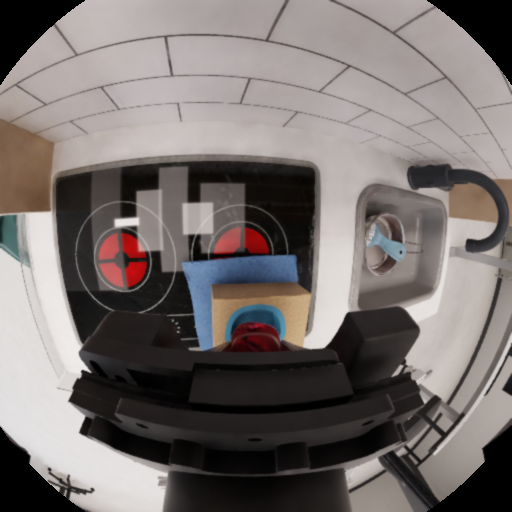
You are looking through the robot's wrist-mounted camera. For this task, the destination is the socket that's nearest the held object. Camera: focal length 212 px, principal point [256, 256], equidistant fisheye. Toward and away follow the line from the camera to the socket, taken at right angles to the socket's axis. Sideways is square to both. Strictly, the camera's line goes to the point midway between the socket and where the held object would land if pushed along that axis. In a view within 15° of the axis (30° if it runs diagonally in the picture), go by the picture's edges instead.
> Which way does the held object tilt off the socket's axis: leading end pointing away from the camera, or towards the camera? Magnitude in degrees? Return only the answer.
1 degree towards
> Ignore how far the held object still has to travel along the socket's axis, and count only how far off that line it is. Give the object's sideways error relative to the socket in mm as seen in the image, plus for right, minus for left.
-3 mm
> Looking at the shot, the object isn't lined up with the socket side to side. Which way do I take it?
Right
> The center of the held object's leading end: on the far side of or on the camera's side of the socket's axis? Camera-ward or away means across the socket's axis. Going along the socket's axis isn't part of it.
far side
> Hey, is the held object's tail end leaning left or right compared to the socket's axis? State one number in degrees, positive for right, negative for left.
-15
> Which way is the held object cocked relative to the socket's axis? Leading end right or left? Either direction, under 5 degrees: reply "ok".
right
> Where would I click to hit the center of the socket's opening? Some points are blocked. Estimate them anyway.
[256, 332]
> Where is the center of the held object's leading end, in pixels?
[254, 339]
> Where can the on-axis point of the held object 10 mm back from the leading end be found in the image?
[254, 347]
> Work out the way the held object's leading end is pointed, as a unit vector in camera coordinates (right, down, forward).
[-0.01, -0.29, 0.96]
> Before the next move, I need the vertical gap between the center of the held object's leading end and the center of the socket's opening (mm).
6
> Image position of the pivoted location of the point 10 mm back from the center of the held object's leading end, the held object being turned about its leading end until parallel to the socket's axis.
[257, 345]
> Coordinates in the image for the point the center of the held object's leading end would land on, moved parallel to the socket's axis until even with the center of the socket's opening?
[253, 335]
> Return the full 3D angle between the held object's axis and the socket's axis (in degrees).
15
